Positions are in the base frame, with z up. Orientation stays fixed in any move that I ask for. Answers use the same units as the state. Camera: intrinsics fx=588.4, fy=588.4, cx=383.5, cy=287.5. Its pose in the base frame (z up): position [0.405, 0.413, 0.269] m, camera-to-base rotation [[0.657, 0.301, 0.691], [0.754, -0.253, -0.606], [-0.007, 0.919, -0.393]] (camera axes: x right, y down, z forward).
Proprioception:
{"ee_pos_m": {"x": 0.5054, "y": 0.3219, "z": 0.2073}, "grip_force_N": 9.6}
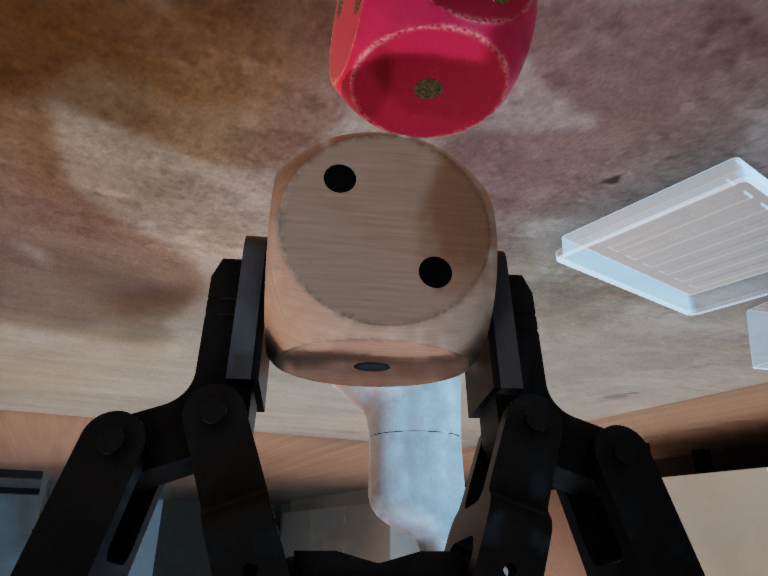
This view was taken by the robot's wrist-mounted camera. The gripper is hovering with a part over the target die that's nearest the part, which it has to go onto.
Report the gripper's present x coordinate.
0.5054
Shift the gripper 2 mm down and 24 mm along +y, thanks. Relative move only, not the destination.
{"x": 0.0000, "y": 0.0240, "z": -0.0020}
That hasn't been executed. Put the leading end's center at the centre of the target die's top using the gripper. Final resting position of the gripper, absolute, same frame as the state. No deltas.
{"x": 0.5157, "y": 0.3323, "z": 0.1742}
